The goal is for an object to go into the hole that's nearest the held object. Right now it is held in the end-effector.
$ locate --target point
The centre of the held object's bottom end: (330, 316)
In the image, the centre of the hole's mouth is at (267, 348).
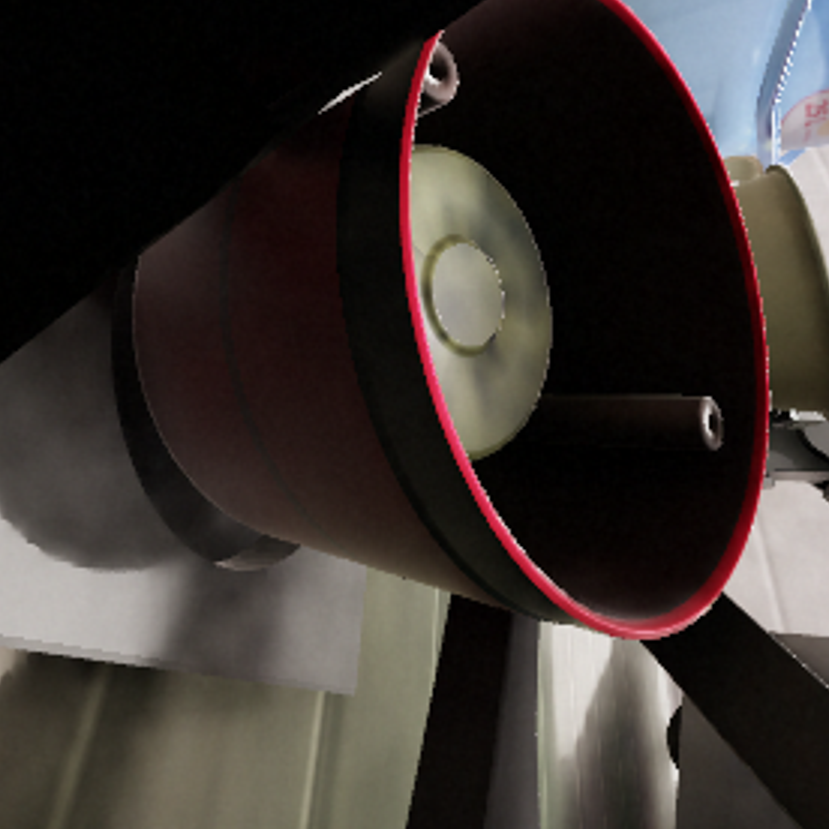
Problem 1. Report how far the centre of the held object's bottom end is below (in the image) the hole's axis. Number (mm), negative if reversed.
-3.8

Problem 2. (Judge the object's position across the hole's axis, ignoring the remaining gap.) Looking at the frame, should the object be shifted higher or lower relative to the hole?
Lower

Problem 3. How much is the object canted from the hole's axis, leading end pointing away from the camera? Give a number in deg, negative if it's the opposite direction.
+23.3

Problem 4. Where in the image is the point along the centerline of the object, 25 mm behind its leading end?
(446, 297)

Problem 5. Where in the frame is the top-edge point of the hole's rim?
(245, 159)

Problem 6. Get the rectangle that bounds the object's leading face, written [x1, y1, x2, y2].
[128, 122, 465, 539]

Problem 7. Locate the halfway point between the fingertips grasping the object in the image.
(399, 307)

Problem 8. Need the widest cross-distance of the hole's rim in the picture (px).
414

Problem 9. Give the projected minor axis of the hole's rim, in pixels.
245

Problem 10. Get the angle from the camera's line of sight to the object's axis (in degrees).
37.9

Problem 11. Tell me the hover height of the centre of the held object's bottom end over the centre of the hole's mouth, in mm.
13.8

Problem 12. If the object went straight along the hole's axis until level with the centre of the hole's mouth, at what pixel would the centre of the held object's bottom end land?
(260, 326)
